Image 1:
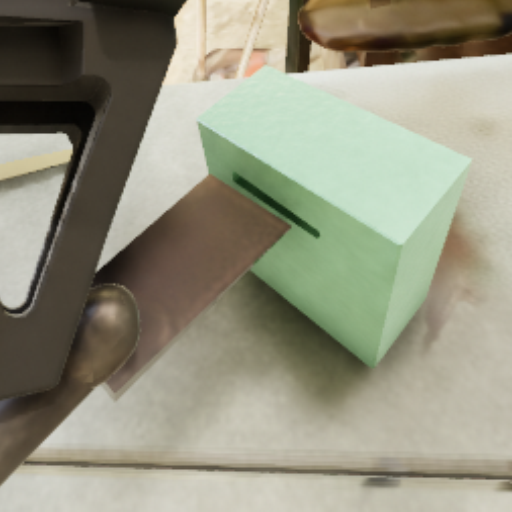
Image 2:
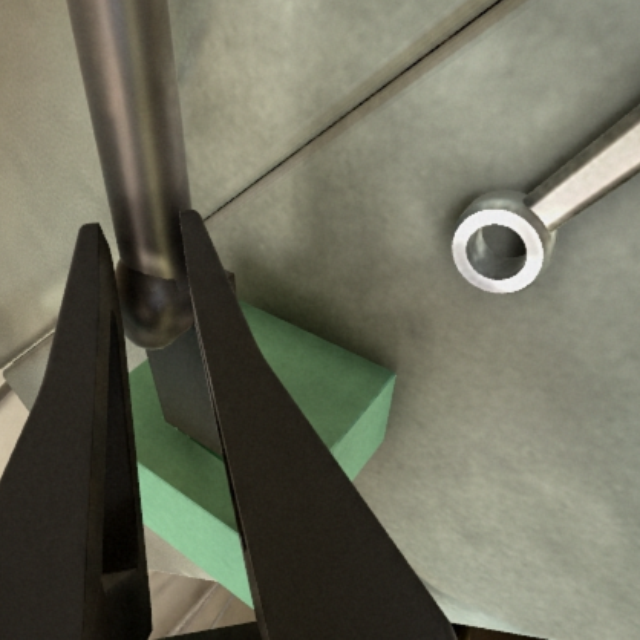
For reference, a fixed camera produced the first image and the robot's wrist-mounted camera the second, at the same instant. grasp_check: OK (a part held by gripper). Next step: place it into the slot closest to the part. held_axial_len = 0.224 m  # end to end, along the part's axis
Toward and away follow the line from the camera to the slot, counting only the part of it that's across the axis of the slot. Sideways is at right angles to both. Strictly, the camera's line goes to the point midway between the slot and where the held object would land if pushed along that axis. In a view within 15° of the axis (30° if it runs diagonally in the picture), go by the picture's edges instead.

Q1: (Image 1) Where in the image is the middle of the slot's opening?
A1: [273, 203]

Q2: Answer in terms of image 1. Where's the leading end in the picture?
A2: [248, 198]

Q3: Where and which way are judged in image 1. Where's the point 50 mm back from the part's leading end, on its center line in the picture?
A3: [114, 329]

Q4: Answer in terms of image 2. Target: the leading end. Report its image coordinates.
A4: [206, 445]

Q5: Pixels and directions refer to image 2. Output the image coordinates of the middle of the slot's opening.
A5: [205, 441]

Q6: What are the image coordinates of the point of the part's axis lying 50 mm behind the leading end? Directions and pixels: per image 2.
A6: [180, 298]

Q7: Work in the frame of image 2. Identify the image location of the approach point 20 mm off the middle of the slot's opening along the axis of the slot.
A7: [201, 392]

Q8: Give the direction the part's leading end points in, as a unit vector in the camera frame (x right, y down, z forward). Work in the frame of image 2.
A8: [0.09, 0.78, 0.62]

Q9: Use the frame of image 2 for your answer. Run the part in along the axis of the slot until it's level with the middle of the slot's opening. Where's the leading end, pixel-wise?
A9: [207, 458]

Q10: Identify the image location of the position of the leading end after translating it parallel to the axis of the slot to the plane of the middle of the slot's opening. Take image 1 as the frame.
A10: [261, 186]

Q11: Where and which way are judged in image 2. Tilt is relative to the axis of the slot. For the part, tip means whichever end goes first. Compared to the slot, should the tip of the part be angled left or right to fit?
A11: Left.

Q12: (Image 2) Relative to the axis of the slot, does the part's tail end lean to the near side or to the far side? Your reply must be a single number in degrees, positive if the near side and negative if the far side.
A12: -1

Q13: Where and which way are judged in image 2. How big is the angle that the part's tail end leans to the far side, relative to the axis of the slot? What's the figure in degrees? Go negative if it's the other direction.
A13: 1

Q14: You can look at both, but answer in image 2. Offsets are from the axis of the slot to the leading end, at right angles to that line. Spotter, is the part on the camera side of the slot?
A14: Yes

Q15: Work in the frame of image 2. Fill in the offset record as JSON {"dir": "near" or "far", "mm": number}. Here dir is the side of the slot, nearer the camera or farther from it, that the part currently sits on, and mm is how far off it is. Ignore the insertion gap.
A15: {"dir": "near", "mm": 6}
